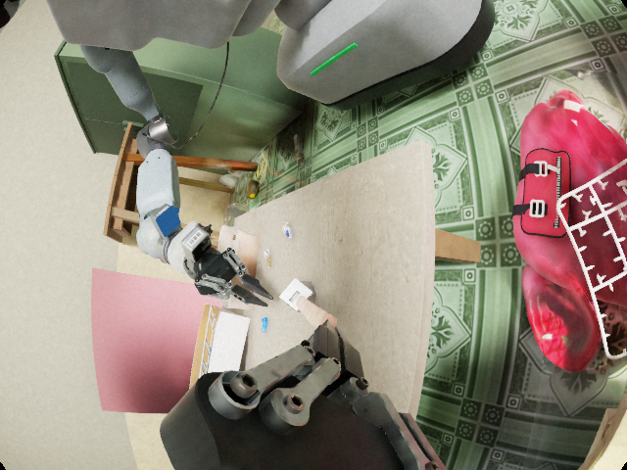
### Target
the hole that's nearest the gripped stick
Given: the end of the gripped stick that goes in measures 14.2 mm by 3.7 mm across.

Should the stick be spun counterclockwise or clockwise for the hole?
Clockwise
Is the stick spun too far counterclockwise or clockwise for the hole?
Counterclockwise
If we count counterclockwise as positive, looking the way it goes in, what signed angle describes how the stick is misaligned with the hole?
16°
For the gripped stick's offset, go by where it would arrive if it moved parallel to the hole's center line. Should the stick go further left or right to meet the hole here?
left
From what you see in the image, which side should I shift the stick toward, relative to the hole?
The left
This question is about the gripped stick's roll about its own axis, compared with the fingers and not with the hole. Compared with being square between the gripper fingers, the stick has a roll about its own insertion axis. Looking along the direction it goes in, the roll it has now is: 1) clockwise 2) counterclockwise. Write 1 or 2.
2
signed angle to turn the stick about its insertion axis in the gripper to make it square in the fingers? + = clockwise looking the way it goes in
+14°
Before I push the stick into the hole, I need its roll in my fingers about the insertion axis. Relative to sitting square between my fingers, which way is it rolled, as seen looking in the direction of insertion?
Counterclockwise
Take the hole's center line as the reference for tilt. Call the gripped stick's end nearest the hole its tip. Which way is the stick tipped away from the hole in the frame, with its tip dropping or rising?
rising
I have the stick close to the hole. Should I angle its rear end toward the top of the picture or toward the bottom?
Top
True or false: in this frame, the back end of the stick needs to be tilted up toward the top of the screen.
True
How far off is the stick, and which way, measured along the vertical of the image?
5.0 mm toward the bottom
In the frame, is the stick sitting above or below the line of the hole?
Below
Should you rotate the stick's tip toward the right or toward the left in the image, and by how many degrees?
Toward the right, 6°
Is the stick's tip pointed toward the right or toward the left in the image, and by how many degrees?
Toward the left, 6°
